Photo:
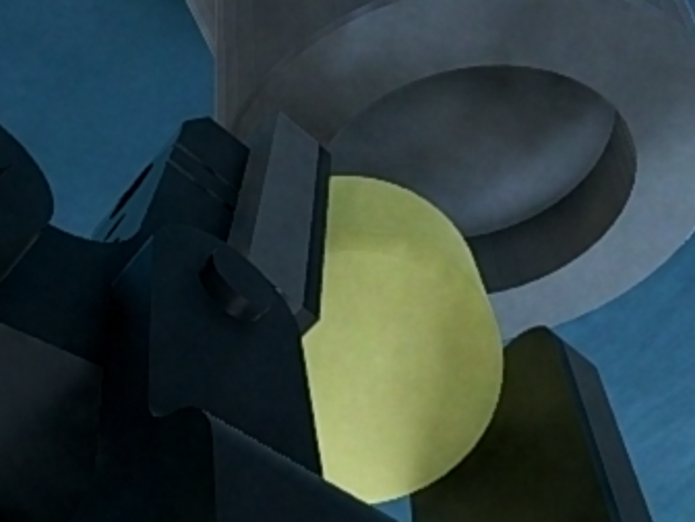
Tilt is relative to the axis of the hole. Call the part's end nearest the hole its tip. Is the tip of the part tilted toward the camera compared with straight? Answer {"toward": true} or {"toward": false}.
{"toward": false}

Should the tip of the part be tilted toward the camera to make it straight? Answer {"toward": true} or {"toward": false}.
{"toward": true}

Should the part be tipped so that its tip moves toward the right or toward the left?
Its tip should move toward the right.

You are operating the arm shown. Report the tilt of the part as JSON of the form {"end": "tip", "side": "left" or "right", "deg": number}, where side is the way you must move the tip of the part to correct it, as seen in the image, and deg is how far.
{"end": "tip", "side": "right", "deg": 2}

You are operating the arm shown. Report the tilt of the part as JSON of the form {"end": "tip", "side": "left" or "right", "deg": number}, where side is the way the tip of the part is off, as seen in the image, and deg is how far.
{"end": "tip", "side": "left", "deg": 2}

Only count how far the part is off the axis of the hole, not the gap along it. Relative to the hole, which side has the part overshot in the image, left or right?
Left

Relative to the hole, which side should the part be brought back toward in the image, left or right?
Right

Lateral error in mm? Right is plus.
-16.2 mm

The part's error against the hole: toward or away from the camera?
Away
